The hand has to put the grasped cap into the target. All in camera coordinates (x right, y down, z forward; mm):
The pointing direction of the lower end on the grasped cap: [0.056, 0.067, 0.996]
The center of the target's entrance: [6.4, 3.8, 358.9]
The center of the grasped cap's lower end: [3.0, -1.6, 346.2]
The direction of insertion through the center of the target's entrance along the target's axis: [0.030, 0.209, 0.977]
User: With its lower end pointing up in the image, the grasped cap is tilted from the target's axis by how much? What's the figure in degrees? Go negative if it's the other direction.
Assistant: 8.2

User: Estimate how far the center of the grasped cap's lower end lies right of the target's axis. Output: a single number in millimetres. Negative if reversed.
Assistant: -3.1

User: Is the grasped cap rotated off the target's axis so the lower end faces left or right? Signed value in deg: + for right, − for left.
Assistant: 1.5

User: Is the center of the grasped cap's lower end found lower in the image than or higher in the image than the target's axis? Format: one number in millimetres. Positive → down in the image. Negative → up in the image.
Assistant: -2.6
